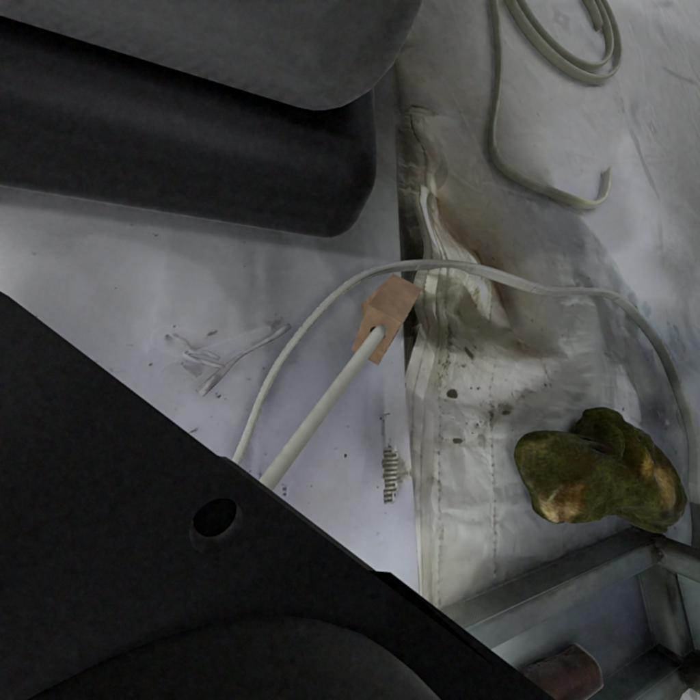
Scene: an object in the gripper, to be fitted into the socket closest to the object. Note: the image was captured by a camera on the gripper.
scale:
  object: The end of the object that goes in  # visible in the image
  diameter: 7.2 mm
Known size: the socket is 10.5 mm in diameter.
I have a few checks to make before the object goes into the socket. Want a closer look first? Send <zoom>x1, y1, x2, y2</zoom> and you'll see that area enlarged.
<zoom>320, 270, 420, 370</zoom>
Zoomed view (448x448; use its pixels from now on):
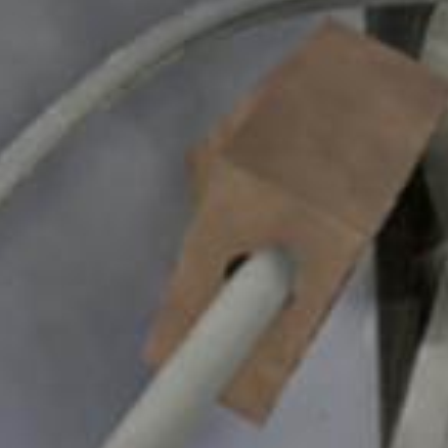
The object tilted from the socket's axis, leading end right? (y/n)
yes
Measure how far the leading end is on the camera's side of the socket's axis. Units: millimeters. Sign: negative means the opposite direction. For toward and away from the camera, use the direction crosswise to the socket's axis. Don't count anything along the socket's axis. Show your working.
Leading end at (286, 251), socket at (259, 284)
Gap along the axis ≈ 0.7 mm
Pushed straight in, it lands at (288, 248)
Its miss has a component of 46.4 px toward the camera
Scale that way ≈ 5.26 px/mm
Offset = 46.4 / 5.26 = 8.8 mm
Final answer: 8.8
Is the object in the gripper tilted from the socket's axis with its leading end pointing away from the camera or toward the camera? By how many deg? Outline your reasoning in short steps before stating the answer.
If it were straight, the object would be seen about 45° from end-on
It's seen about 54° from end-on
Its rear end leans 54 - 45 = 9° away from the camera, so its leading end points toward the camera
Final answer: 9° toward
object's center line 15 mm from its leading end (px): (227, 331)
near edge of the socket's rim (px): (274, 262)
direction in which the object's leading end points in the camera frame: [0.54, -0.70, 0.46]
